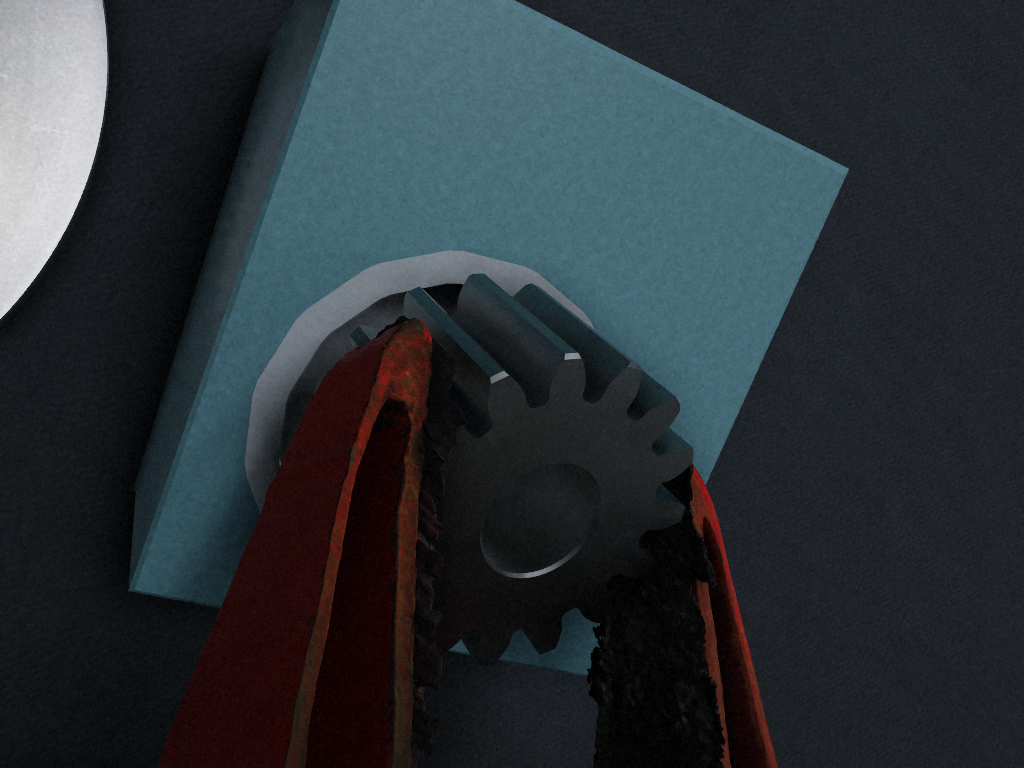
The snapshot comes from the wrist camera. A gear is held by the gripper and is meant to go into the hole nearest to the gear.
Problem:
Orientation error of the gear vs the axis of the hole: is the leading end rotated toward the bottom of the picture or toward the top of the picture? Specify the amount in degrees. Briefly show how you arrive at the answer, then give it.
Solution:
Leading end at (457, 419)
20 mm back along its center line: (522, 497)
If it were straight, that would be at (502, 476)
The difference has a component of 25.7 px toward the bottom of the picture
At about 7.69 px/mm, that's 25.7 / 7.69 = 3.3 mm
Its tail end leans asin(3.3 / 20) = 9° that way, so its leading end points toward the top of the picture
So: 9° up
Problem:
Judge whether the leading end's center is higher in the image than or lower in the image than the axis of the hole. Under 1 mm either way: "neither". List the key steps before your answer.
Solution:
Leading end at (457, 419), hole at (442, 441)
Gap along the axis ≈ 4.6 mm
Pushed straight in, it lands at (448, 409)
Its miss has a component of 31.4 px toward the top of the picture
Scale that way ≈ 6.62 px/mm
Offset = 31.4 / 6.62 = 4.7 mm
So: higher
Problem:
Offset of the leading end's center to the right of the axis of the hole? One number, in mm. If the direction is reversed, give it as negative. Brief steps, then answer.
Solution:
Leading end at (457, 419), hole at (442, 441)
Gap along the axis ≈ 4.6 mm
Pushed straight in, it lands at (448, 409)
Its miss has a component of 6.4 px to the right
Scale that way ≈ 6.91 px/mm
Offset = 6.4 / 6.91 = 0.9 mm
So: 0.9
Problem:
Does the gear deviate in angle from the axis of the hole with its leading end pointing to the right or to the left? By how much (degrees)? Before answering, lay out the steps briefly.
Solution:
Leading end at (457, 419)
20 mm back along its center line: (522, 497)
If it were straight, that would be at (502, 476)
The difference has a component of 21.1 px to the right
At about 8.05 px/mm, that's 21.1 / 8.05 = 2.6 mm
Its tail end leans asin(2.6 / 20) = 7° that way, so its leading end points to the left
So: 7° left
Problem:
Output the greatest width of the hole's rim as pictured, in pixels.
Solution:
321
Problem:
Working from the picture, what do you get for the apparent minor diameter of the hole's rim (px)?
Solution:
287
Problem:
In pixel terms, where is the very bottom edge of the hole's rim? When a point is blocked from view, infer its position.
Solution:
(446, 582)
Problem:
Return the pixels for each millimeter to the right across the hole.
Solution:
6.9
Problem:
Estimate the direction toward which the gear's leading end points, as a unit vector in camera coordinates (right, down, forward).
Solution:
[-0.44, -0.44, 0.79]
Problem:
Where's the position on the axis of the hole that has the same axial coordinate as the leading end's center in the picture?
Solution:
(451, 452)
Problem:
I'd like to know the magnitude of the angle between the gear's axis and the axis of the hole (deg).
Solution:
12
